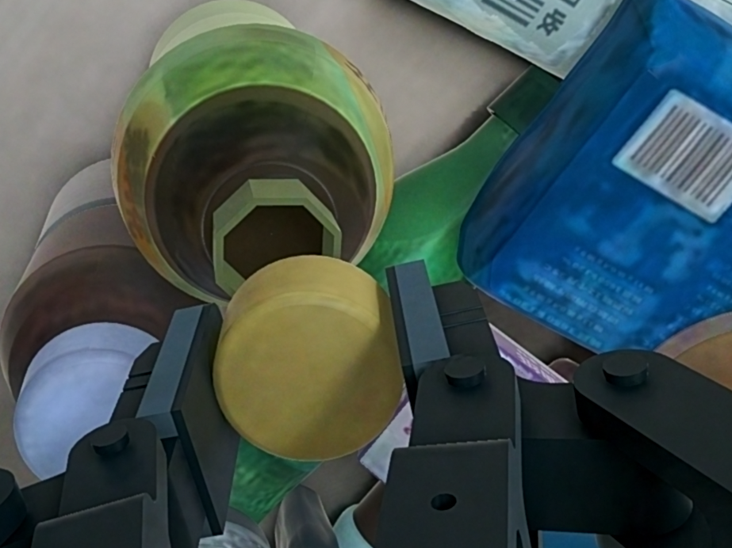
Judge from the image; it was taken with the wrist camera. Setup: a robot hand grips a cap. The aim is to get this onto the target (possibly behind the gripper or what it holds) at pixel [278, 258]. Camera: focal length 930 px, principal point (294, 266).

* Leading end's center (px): (311, 335)
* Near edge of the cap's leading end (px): (287, 255)
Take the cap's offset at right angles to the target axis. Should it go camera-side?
Yes.
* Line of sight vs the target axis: 21.2 deg
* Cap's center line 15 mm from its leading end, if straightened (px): (324, 376)
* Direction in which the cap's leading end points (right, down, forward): [0.05, -0.38, 0.93]
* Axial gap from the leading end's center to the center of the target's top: 20.5 mm
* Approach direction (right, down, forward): [-0.12, -0.35, 0.93]
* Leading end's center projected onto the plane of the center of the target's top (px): (297, 291)
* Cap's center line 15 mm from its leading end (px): (308, 378)
